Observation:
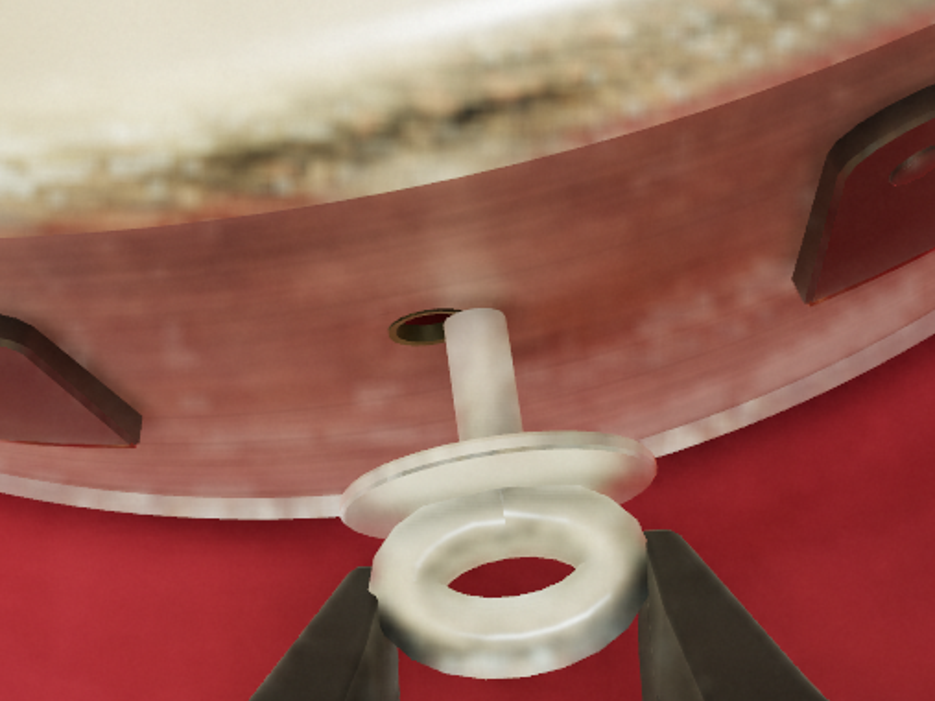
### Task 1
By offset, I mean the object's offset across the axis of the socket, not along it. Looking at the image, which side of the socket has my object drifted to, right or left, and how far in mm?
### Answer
Right, 4.0 mm

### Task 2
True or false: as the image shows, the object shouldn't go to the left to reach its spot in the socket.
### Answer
False

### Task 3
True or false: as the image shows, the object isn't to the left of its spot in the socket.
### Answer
True

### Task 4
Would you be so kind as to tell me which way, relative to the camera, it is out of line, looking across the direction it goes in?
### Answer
Toward the camera

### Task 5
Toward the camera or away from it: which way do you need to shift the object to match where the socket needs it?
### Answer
Away
